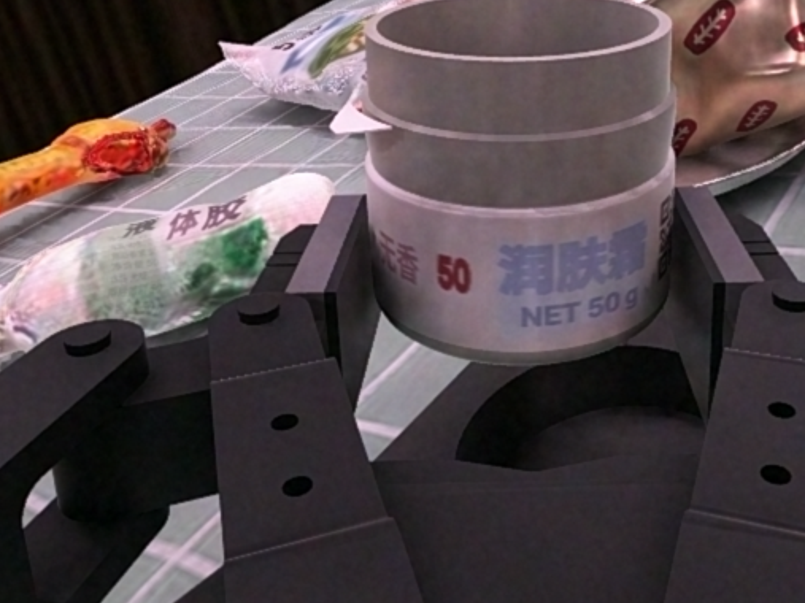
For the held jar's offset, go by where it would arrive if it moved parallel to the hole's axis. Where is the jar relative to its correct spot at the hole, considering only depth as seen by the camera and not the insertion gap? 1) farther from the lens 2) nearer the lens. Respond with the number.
1
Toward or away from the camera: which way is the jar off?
Away from the camera
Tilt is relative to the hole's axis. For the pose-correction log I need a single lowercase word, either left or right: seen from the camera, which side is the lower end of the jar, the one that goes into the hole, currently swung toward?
left
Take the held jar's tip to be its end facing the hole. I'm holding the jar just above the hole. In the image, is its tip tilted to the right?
No
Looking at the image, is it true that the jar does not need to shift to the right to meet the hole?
No
